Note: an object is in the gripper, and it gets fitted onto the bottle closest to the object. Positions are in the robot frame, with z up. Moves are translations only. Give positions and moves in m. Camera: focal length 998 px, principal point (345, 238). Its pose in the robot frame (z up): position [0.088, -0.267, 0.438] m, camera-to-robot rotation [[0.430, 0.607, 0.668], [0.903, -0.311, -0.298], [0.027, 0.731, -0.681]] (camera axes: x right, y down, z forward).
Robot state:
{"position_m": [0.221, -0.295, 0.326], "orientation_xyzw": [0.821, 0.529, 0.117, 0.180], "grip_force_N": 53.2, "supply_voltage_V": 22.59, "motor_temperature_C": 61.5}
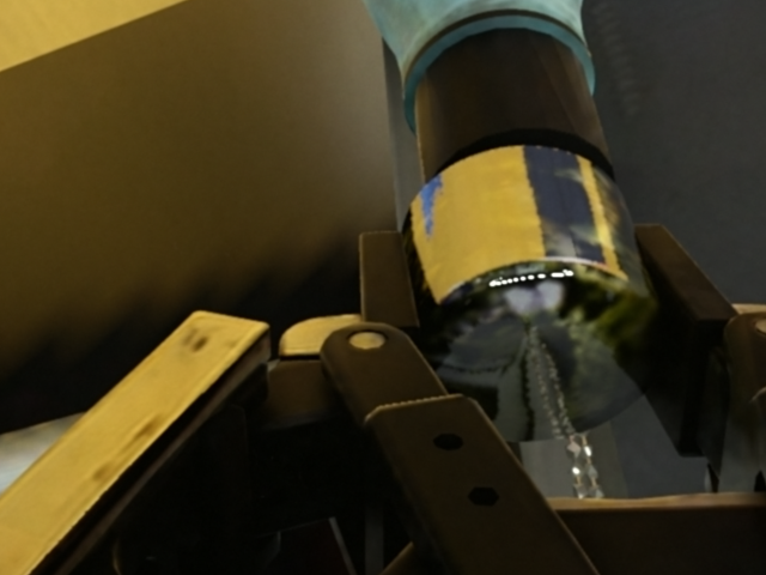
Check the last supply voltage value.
22.59 V
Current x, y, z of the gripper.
[0.221, -0.295, 0.326]
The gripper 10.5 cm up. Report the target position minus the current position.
[0.000, 0.000, 0.105]
